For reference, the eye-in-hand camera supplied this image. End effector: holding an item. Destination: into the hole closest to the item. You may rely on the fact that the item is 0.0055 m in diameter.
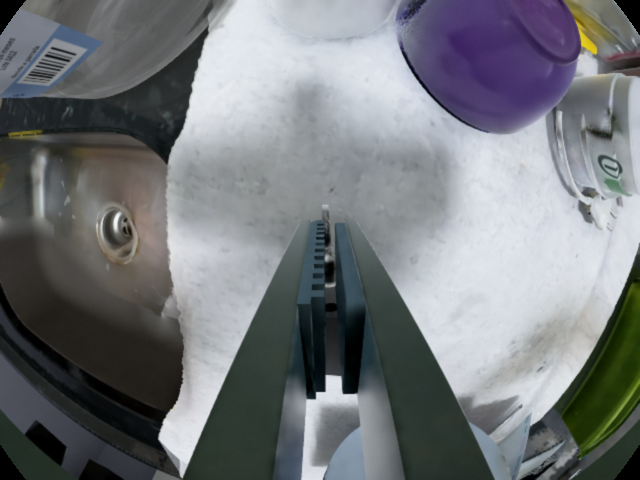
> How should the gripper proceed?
Swing the item's tail end 3° away from the viewer, pivoting on its leading end. Move the item 2 mm away from the viewer. Then push it straight in.
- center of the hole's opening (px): [330, 307]
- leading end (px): [329, 285]
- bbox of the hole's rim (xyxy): [321, 302, 339, 312]
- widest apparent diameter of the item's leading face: 17 px
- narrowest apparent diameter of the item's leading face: 8 px
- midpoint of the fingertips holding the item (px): [328, 255]
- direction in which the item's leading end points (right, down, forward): [0.05, 0.95, 0.30]
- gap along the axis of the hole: 9 mm
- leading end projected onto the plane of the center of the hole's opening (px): [330, 310]
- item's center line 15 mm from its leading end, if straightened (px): [326, 241]
